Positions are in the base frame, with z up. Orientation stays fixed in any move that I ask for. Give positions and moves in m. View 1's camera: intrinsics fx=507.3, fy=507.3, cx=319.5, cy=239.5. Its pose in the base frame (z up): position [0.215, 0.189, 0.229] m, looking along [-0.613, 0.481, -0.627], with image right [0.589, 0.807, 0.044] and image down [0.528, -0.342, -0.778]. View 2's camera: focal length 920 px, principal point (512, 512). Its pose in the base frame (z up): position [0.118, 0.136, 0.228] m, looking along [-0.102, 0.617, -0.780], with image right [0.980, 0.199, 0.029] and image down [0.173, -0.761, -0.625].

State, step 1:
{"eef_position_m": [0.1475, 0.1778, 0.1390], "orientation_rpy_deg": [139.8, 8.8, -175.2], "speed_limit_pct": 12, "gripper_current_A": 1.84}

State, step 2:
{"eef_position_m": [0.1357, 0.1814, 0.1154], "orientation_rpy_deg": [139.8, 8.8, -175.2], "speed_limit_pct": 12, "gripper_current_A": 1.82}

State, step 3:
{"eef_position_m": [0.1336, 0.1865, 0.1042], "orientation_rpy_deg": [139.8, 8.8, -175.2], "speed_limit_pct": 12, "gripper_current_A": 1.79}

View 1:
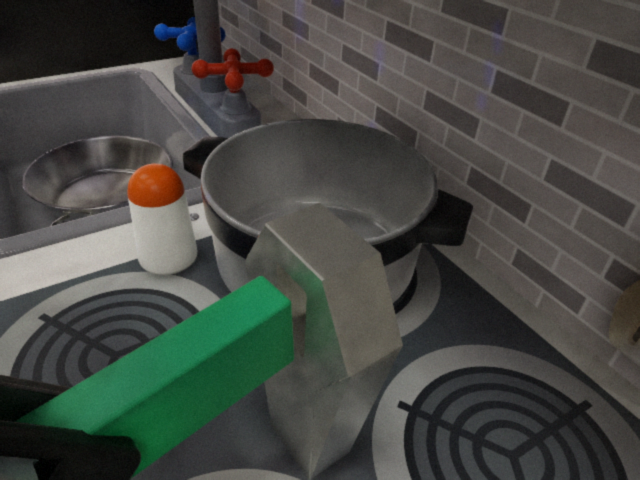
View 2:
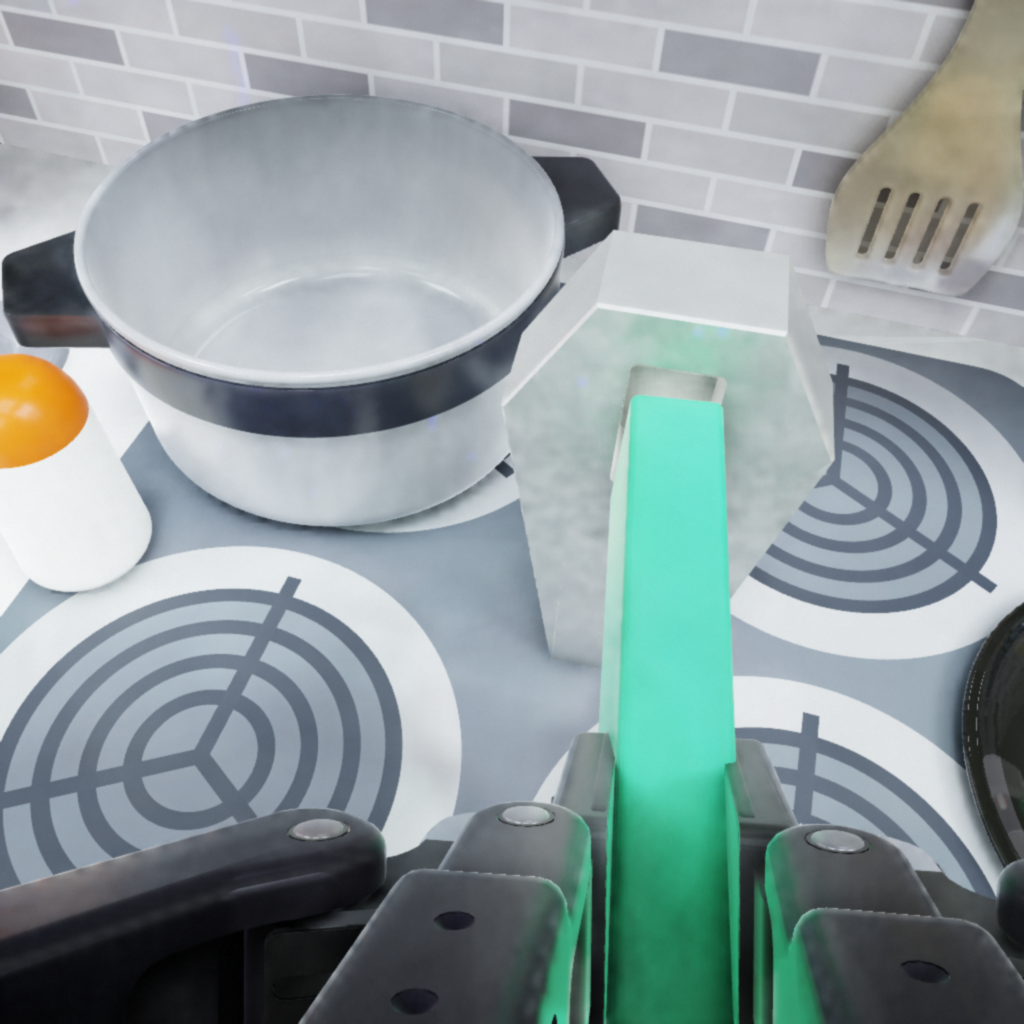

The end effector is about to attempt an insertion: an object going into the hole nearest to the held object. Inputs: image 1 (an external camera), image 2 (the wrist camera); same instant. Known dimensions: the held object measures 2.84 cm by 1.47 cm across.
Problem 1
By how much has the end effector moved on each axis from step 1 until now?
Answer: [-0.0139, 0.0087, -0.0348]
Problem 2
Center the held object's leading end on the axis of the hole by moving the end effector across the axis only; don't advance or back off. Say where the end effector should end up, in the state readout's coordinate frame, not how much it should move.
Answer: [0.1334, 0.1865, 0.1042]
